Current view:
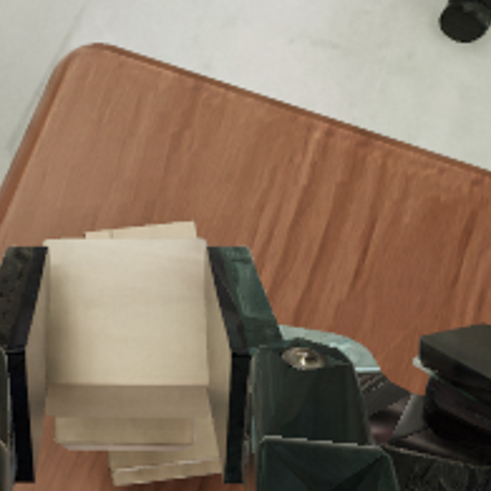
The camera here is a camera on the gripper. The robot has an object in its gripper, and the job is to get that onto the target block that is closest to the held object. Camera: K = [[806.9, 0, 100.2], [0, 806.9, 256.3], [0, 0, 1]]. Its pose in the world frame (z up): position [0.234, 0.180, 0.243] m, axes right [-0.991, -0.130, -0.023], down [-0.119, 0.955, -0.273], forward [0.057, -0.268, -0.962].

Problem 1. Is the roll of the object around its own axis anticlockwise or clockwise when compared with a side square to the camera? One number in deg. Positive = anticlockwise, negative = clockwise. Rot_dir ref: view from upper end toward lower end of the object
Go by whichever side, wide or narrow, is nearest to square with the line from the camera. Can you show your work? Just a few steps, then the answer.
Across its lower end, its midline runs from (45, 345) to (206, 344)
Square to the camera, that would run from (45, 344) to (206, 345)
So it's rolled about 1° anticlockwise
So: 1

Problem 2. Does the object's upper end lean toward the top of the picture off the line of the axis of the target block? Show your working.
Lower end at (125, 345)
10 mm back along its center line: (125, 318)
If it were straight, that would be at (126, 335)
The difference has a component of 17.8 px toward the top of the picture
At about 5.64 px/mm, that's 17.8 / 5.64 = 3.2 mm
Its upper end leans asin(3.2 / 10) = 19° that way, so its lower end points toward the bottom of the picture
So: yes

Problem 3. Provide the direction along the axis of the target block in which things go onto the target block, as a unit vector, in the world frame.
[0.00, 0.00, -1.00]

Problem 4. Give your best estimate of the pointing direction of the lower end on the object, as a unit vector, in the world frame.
[-0.04, 0.31, -0.95]

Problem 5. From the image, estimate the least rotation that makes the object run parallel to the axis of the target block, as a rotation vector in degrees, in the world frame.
[-18, -3, 0]

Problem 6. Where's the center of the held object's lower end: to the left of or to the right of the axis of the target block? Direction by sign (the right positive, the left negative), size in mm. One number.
-0.1

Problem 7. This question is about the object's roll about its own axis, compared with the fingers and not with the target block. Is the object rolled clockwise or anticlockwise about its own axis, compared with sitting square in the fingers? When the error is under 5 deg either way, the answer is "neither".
neither

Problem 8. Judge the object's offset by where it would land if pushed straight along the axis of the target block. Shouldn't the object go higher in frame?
No

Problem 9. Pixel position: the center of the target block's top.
(125, 370)

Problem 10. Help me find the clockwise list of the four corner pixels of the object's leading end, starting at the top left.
(48, 279), (200, 278), (211, 418), (41, 419)

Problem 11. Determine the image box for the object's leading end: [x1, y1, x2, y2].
[41, 278, 211, 419]

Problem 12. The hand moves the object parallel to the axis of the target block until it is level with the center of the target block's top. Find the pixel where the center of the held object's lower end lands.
(124, 362)

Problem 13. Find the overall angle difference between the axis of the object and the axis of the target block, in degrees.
18
